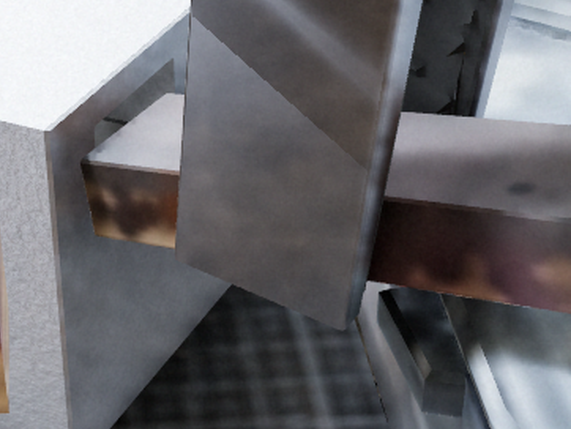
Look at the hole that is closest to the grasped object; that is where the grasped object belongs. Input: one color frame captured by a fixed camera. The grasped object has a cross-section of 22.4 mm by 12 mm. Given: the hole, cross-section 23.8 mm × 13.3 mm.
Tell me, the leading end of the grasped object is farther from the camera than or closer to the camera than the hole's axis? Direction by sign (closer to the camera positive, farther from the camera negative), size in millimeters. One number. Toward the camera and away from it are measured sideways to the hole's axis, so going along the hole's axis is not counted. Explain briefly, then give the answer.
Leading end at [130, 163], hole at [137, 131]
Gap along the axis ≈ 3.0 mm
Pushed straight in, it lands at [112, 158]
Its miss has a component of 17.9 px closer to the camera
Scale that way ≈ 3.05 px/mm
Offset = 17.9 / 3.05 = 5.9 mm
Answer: 5.9
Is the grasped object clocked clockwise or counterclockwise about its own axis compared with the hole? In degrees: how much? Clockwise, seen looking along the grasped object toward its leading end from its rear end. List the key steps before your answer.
Across its leading end, its midline runs from [123, 124] to [137, 200]
Matched to the hole, that would run from [122, 124] to [137, 200]
So it's rolled about 1° clockwise
Answer: Clockwise, 1°
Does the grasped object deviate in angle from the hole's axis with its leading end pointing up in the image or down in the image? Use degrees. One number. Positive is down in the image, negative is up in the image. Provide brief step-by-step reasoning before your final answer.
Leading end at [130, 163]
50 mm back along its center line: [480, 205]
If it were straight, that would be at [489, 247]
The difference has a component of 39.6 px up in the image
At about 8.34 px/mm, that's 39.6 / 8.34 = 4.7 mm
Its rear end leans asin(4.7 / 50) = 5° that way, so its leading end points down in the image
Answer: 5
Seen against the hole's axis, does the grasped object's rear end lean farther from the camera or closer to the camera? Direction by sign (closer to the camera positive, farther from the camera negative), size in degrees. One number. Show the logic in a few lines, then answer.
If it were straight, the grasped object would be seen about 64° from end-on
It's seen about 56° from end-on
Its rear end leans 64 - 56 = 8° closer to the camera, so its leading end points farther from the camera
Answer: 8
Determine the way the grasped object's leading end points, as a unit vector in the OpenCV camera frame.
[-0.75, -0.14, 0.65]
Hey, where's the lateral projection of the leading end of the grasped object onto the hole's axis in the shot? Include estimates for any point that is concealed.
[155, 135]
